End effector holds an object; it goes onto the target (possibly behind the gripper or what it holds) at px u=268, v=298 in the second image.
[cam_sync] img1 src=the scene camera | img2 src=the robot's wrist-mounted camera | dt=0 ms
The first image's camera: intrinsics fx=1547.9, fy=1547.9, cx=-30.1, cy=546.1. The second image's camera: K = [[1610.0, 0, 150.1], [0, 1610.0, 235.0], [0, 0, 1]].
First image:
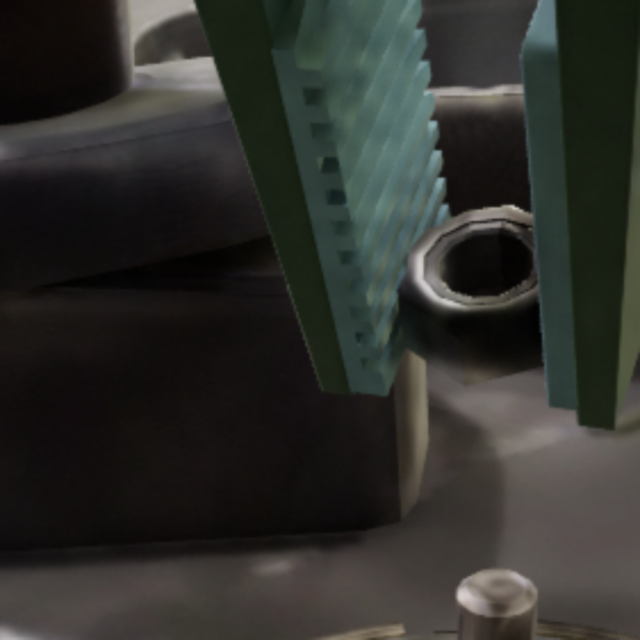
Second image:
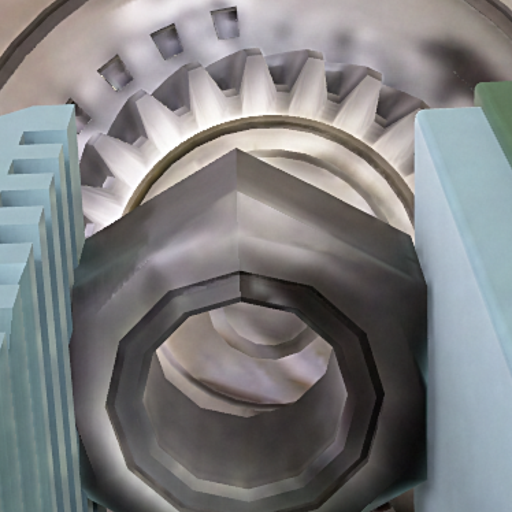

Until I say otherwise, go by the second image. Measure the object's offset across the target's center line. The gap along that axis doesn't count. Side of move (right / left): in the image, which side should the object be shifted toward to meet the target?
Right
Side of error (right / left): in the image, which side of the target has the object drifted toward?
Left
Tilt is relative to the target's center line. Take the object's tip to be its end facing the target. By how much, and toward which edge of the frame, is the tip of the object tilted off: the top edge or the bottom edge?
18° toward the top edge
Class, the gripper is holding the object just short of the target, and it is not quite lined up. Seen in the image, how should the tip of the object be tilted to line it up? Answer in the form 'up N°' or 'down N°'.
down 18°
